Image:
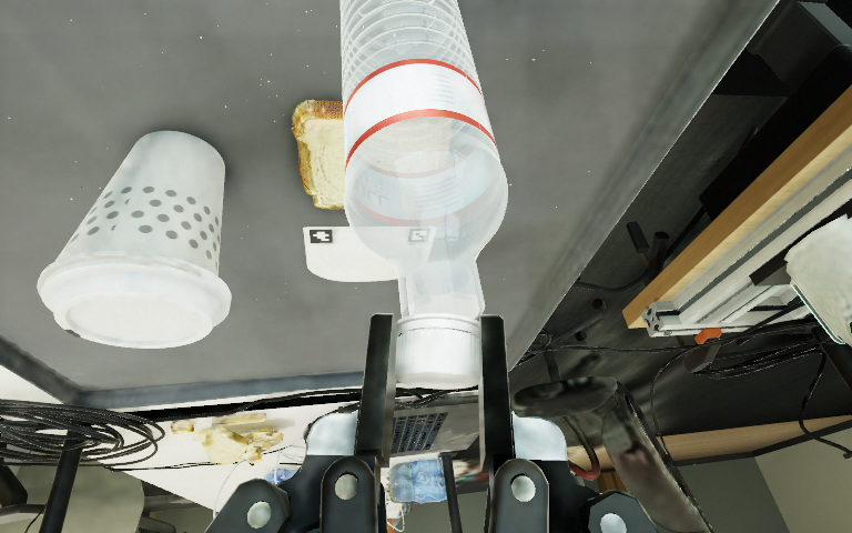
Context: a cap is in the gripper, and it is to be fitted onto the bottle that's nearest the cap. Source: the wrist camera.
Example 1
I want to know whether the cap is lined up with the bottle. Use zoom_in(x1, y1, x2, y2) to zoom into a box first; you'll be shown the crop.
zoom_in(370, 270, 510, 410)
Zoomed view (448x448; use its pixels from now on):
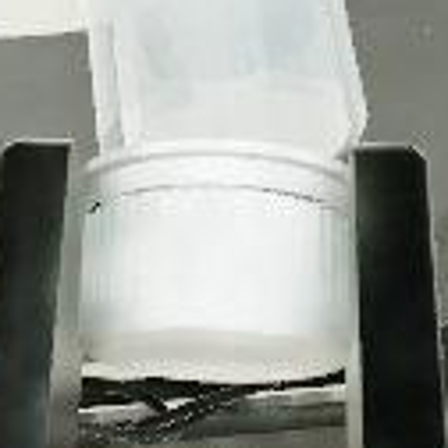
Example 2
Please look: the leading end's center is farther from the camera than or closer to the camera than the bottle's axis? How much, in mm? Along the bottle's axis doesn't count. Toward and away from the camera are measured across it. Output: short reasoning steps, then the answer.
Leading end at (221, 182), bottle at (239, 146)
Gap along the axis ≈ 5.2 mm
Pushed straight on, it lands at (214, 133)
Its miss has a component of 16.5 px closer to the camera
Scale that way ≈ 4.59 px/mm
Offset = 16.5 / 4.59 = 3.6 mm
Answer: Closer, 3.6 mm
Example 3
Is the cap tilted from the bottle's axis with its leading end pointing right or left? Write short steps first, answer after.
Leading end at (221, 182)
10 mm back along its center line: (218, 287)
If it were straight, that would be at (237, 281)
The difference has a component of 19.8 px left
At about 10.97 px/mm, that's 19.8 / 10.97 = 1.8 mm
Its rear end leans asin(1.8 / 10) = 10° that way, so its leading end points right
Answer: Right
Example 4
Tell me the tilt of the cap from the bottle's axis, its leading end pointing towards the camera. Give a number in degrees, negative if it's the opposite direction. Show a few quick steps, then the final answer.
If it were straight, the cap would be seen about 65° from end-on
It's seen about 72° from end-on
Its rear end leans 72 - 65 = 7° farther from the camera, so its leading end points closer to the camera
Answer: 7
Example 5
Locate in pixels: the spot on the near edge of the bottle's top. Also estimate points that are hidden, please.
(231, 93)
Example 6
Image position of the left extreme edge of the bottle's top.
(127, 163)
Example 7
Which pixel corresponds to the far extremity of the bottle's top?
(246, 192)
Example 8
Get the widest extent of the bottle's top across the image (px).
225 px
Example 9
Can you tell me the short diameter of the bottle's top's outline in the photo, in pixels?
100 px
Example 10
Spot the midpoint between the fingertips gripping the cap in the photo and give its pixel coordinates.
(218, 187)
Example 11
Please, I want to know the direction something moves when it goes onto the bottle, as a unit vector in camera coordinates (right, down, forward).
[-0.12, -0.84, 0.53]
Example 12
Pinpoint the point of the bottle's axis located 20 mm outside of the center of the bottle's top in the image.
(271, 342)
